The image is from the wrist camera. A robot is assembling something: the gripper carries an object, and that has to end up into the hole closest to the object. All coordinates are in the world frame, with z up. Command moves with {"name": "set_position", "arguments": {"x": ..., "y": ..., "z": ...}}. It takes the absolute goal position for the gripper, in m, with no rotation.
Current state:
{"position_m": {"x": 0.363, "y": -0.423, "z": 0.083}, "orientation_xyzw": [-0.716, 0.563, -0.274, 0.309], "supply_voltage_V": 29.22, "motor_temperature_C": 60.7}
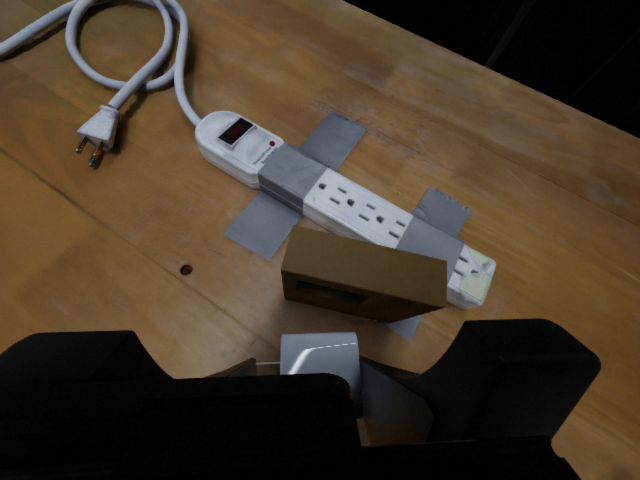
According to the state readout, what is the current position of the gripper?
{"x": 0.363, "y": -0.423, "z": 0.083}

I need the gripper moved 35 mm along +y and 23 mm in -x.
{"name": "set_position", "arguments": {"x": 0.340, "y": -0.388, "z": 0.083}}
